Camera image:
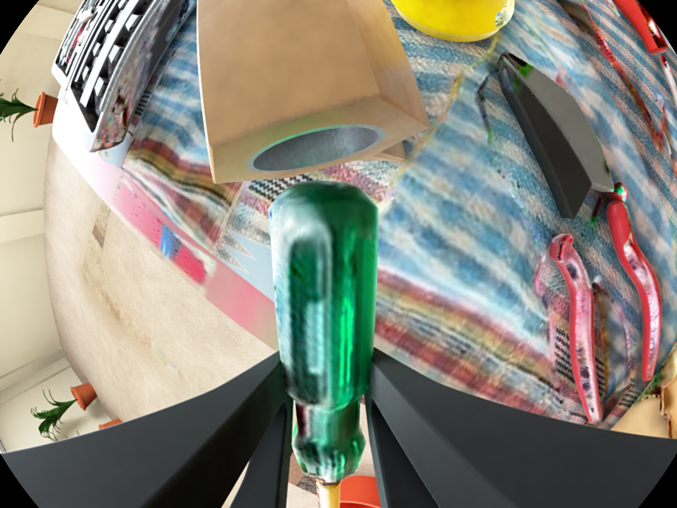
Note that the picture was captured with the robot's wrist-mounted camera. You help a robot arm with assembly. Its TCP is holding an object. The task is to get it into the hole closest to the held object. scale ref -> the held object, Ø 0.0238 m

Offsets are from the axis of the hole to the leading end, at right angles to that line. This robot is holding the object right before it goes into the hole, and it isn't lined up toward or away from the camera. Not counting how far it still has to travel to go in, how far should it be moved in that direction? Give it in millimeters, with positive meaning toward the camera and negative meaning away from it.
+1.5 mm

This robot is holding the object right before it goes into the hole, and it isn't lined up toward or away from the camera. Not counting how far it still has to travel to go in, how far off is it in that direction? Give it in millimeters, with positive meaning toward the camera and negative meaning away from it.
-1.5 mm

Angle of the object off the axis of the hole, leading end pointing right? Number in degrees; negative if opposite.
13

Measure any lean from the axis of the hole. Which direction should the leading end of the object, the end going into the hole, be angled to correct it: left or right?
left

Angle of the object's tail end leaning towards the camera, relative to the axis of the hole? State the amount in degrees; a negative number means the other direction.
1

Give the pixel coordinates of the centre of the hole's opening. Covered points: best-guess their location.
(316, 151)

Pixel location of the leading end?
(323, 184)

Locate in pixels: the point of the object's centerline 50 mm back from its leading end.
(325, 389)

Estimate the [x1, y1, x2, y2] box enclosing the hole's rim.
[253, 127, 378, 170]

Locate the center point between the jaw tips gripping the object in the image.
(327, 367)

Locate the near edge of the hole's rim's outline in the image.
(311, 132)

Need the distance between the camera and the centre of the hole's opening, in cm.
5.9 cm

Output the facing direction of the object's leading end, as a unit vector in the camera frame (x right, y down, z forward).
[0.00, -0.99, -0.12]

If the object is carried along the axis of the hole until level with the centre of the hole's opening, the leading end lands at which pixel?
(315, 153)

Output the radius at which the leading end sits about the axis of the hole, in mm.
1.5 mm
